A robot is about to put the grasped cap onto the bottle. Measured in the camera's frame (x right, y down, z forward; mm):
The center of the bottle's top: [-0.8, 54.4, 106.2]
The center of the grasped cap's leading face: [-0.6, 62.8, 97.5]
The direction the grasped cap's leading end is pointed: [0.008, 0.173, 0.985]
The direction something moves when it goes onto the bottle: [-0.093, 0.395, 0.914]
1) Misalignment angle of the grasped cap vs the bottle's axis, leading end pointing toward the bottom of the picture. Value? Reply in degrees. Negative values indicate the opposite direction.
-13

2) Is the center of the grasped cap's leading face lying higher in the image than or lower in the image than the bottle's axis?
lower

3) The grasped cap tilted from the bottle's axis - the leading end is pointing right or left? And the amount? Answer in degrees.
right, 6°
